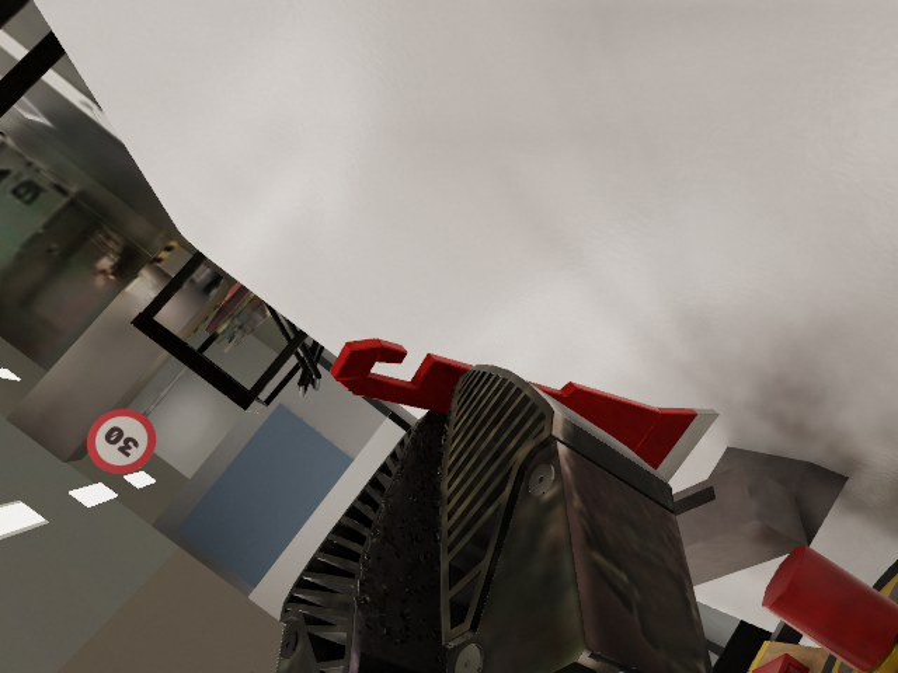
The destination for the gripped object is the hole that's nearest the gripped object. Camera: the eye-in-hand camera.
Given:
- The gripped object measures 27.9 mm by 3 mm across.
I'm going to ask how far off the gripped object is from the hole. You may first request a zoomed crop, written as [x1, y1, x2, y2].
[500, 290, 780, 570]
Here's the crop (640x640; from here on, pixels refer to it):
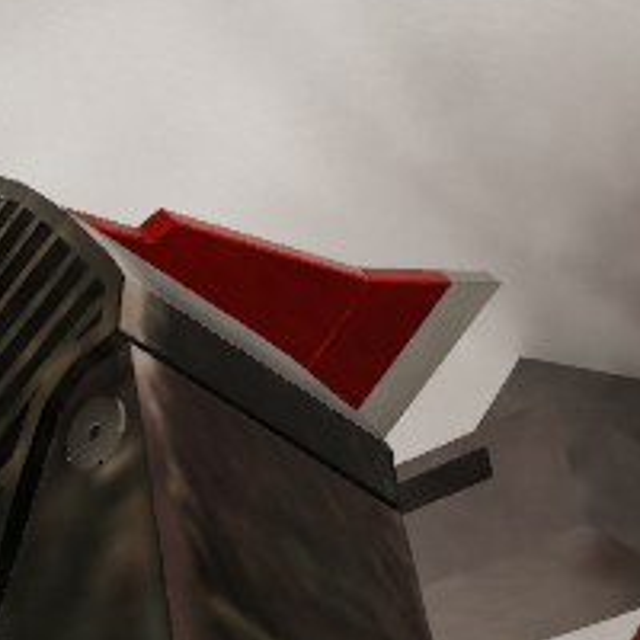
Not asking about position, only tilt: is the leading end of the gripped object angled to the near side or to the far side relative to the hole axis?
Far side
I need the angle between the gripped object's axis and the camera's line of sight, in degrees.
28°
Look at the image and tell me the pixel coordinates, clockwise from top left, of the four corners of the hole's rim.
[314, 520], [486, 445], [493, 476], [318, 550]
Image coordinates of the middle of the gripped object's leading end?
[435, 356]
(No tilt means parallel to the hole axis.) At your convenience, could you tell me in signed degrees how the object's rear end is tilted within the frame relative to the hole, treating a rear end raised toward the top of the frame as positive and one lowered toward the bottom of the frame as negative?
-8°
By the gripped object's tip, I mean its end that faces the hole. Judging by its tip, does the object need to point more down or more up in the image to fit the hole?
down
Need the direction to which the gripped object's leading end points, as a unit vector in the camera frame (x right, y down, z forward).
[0.70, 0.22, 0.68]
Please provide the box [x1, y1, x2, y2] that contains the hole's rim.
[314, 445, 493, 550]
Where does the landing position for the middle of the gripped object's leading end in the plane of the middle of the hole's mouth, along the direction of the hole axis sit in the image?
[447, 363]
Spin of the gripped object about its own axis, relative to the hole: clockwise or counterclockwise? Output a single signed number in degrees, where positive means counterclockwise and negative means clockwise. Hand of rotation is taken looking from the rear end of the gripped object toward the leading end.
29
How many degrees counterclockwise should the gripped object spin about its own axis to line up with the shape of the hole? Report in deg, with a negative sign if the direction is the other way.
-29
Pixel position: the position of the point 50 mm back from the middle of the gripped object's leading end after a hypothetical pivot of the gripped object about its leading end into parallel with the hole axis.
[186, 216]
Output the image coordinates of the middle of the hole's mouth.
[399, 499]
